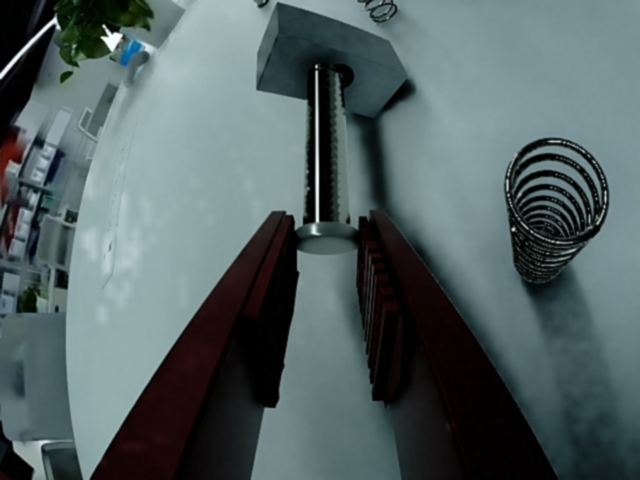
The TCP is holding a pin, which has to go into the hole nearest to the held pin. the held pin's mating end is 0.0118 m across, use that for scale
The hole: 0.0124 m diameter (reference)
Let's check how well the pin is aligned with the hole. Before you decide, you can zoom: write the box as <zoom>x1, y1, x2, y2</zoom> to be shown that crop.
<zoom>230, 0, 410, 180</zoom>
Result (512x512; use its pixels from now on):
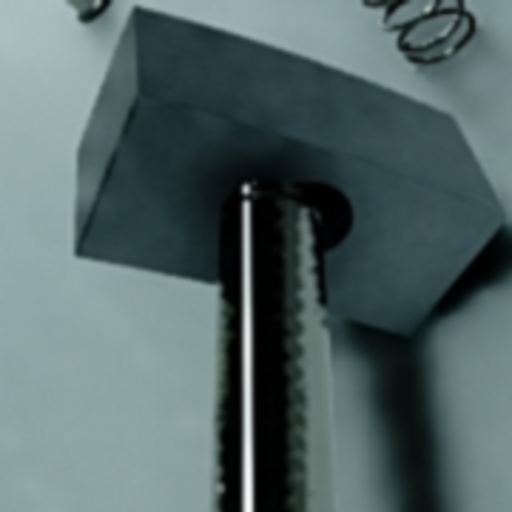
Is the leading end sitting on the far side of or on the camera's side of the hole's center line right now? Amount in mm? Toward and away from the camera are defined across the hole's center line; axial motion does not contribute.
4.0 mm to the camera's side
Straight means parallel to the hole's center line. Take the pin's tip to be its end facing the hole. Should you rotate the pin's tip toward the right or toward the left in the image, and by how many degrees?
Toward the left, 8°
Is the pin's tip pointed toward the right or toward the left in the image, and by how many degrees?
Toward the right, 8°
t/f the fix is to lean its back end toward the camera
true
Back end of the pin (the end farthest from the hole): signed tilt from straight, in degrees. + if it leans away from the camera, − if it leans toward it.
2°
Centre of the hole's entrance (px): (304, 221)
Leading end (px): (270, 215)
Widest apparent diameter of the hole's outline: 100 px
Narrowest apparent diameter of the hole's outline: 75 px
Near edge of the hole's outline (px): (294, 183)
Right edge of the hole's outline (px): (353, 210)
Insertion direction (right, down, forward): [-0.12, -0.92, 0.36]
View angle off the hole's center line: 39°
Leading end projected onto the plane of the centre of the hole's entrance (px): (267, 203)
